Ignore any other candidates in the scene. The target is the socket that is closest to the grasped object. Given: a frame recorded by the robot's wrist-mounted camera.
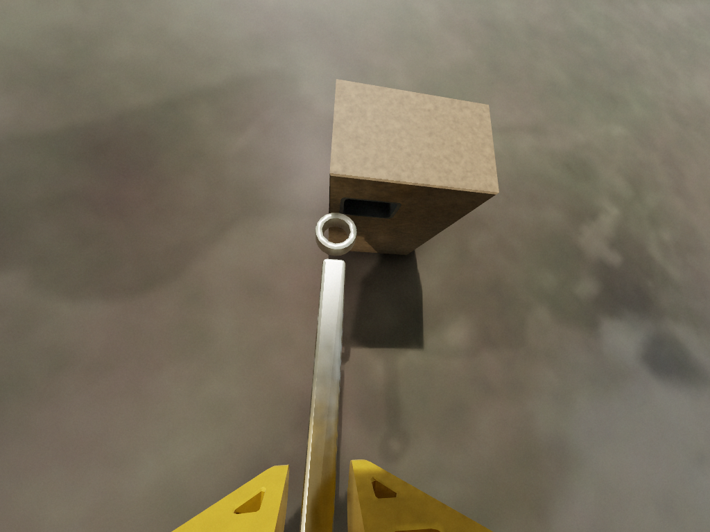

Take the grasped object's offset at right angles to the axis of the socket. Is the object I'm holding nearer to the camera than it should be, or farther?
It's nearer than it should be.

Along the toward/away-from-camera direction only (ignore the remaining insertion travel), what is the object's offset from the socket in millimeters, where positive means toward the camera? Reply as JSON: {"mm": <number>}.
{"mm": 3.7}

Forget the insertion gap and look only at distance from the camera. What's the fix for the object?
Move it away from the camera.

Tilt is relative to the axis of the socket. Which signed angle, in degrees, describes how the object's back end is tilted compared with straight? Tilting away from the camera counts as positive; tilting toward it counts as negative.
-6°

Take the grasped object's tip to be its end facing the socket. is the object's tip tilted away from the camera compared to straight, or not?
yes

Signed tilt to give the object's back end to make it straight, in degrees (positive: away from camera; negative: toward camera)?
+6°

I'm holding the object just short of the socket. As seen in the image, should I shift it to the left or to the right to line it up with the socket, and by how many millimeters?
To the right, 12.2 mm

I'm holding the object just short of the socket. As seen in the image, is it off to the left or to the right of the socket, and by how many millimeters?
To the left, 12.2 mm

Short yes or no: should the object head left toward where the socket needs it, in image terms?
No
